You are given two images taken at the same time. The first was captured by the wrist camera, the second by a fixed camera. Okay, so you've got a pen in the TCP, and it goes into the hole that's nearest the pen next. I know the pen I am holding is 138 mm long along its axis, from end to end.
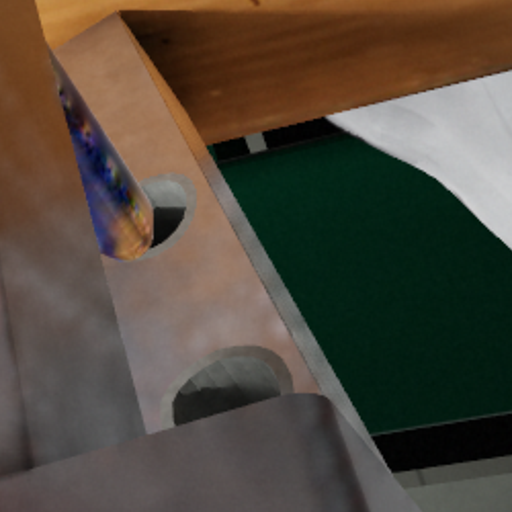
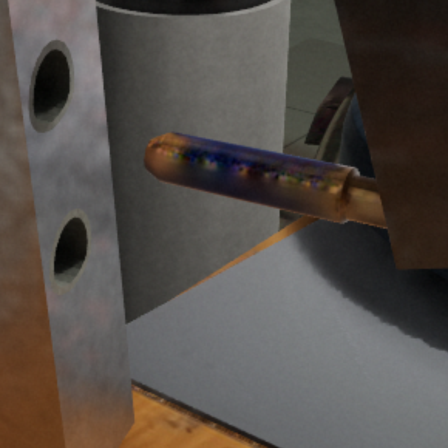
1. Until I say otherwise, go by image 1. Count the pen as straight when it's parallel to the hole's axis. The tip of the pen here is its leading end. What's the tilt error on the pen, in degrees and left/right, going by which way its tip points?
3° left
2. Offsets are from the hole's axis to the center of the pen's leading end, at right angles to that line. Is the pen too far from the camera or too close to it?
Too far from the camera, by 11.6 mm.
